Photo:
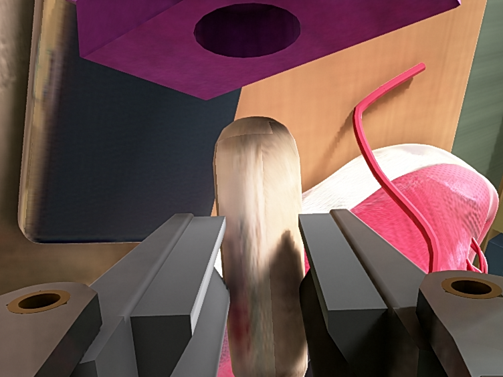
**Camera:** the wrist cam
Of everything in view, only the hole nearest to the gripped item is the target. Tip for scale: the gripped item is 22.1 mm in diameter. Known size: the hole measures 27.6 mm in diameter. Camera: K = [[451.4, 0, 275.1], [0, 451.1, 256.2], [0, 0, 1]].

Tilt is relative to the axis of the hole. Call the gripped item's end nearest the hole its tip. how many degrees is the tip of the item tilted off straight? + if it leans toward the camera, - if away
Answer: +2°
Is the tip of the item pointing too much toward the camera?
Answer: Yes
